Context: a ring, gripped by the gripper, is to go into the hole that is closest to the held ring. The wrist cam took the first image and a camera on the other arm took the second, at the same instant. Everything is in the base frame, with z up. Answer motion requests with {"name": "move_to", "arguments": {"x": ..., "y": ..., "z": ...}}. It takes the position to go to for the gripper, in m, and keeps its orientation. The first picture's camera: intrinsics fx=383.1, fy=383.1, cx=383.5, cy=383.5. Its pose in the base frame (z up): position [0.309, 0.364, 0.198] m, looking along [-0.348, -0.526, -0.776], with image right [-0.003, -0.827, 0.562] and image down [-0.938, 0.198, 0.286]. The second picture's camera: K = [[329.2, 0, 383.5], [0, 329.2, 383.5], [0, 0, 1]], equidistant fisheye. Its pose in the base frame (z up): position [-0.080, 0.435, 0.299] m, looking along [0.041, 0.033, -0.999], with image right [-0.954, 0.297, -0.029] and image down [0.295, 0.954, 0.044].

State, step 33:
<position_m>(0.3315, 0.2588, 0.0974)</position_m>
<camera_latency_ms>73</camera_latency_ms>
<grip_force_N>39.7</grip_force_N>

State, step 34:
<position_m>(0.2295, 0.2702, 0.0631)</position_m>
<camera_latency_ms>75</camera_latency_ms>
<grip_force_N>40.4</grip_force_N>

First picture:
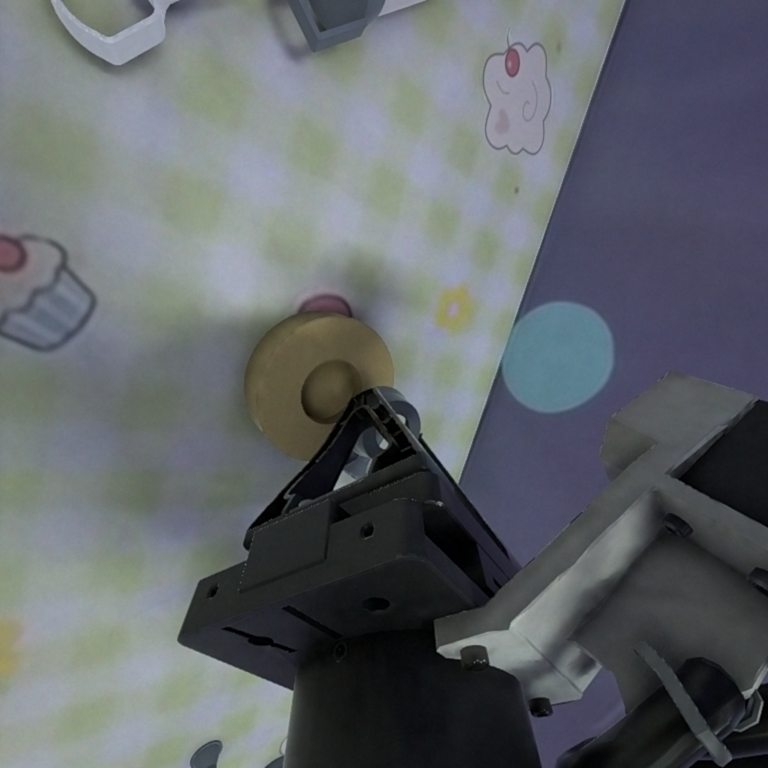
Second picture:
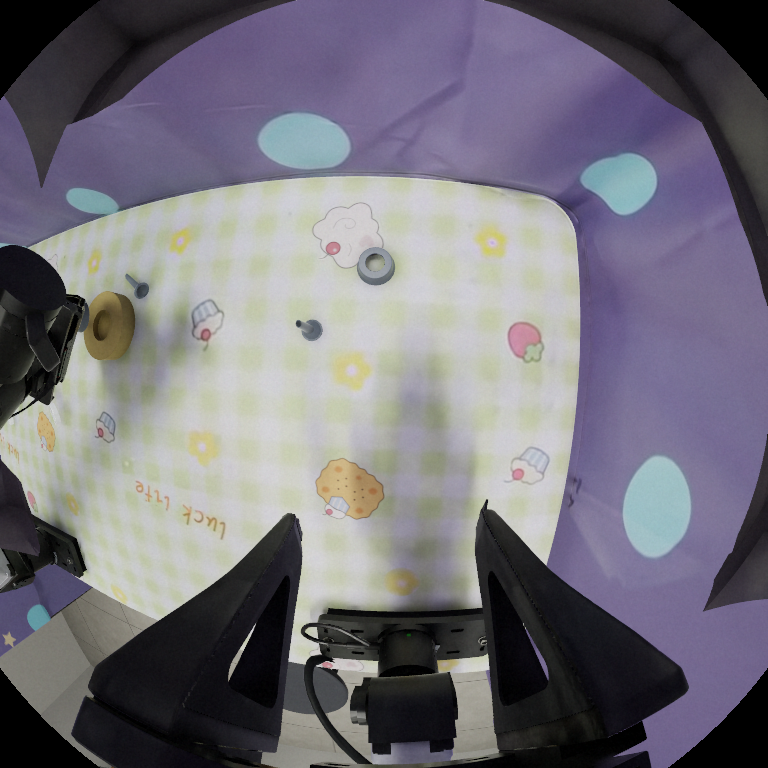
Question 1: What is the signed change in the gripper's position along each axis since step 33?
(-0.1020, 0.0114, -0.0343)
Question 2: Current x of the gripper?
0.2295 m
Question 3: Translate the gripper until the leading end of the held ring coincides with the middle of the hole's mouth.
{"name": "move_to", "arguments": {"x": 0.2341, "y": 0.2756, "z": 0.0269}}
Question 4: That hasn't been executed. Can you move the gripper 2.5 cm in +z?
{"name": "move_to", "arguments": {"x": 0.2295, "y": 0.2702, "z": 0.0881}}
